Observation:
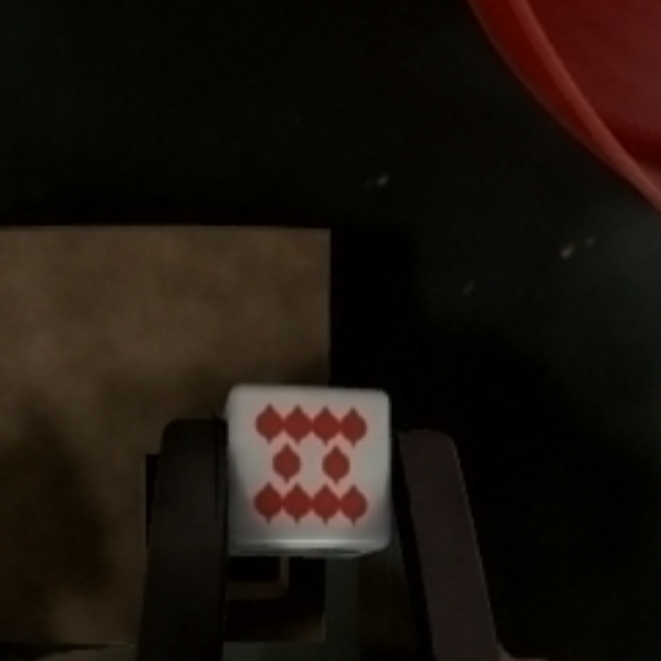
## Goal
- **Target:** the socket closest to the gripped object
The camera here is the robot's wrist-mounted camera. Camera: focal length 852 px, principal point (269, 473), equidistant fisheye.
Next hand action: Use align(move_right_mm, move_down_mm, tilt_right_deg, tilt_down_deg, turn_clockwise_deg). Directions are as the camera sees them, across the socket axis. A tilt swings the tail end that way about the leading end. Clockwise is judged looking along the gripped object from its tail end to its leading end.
align(-8.4, 5.2, -1, 14, -1)

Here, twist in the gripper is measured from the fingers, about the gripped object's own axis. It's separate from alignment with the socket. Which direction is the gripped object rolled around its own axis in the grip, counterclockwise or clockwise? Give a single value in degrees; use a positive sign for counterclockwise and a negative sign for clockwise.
+2.2

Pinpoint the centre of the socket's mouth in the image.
(215, 527)

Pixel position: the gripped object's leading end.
(290, 487)

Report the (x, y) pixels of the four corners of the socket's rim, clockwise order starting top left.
(141, 453), (290, 454), (287, 599), (142, 599)

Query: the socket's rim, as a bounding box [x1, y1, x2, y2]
[141, 453, 290, 599]

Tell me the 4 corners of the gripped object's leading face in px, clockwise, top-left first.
(221, 416), (358, 420), (358, 558), (218, 555)

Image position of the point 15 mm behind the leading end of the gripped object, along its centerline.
(310, 466)

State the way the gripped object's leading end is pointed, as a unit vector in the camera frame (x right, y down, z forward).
[-0.11, 0.15, 0.98]

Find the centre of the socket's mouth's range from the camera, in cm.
10.1 cm

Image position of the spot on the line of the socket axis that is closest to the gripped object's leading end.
(216, 533)

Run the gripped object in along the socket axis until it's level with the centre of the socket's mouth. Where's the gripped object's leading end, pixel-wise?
(286, 483)
